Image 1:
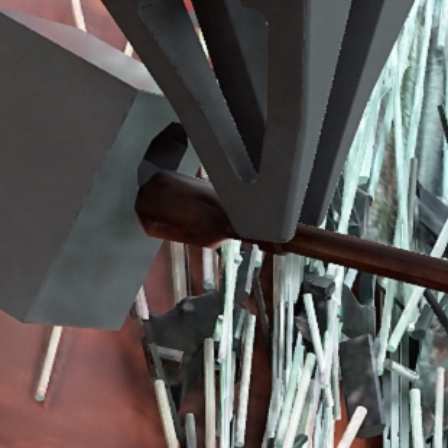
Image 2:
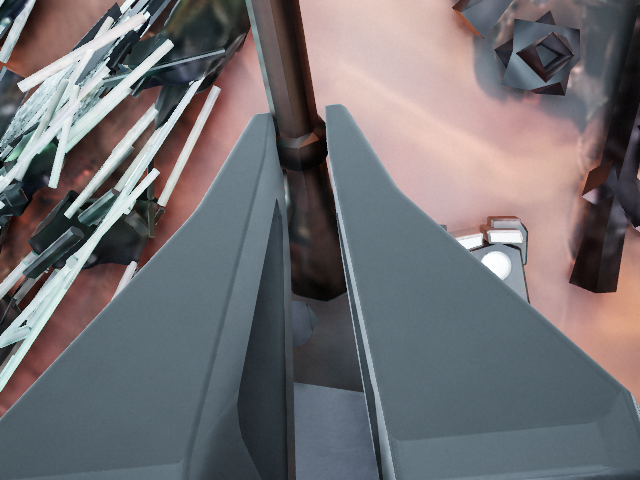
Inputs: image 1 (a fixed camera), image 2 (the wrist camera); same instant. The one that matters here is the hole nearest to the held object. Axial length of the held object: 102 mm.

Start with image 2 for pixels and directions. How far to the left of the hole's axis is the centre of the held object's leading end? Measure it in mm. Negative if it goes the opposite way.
-13.4
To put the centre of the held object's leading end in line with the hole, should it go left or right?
left
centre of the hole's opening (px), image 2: (271, 326)
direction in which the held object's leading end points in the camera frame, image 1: [-0.81, -0.18, 0.56]
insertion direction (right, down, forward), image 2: [0.16, 0.85, 0.50]
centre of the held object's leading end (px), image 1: (149, 200)
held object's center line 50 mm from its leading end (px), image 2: (287, 79)
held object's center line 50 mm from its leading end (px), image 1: (321, 244)
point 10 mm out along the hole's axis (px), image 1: (194, 176)
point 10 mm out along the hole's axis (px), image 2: (261, 288)
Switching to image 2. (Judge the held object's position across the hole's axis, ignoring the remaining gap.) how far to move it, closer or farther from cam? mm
closer, 2.3 mm
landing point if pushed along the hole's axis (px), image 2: (331, 306)
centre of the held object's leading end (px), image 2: (325, 279)
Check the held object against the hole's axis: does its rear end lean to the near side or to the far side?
near side
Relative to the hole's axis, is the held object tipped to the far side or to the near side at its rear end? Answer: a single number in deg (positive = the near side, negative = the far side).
+16.1
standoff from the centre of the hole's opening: 7.2 mm
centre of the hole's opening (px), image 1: (162, 158)
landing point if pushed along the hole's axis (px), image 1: (126, 187)
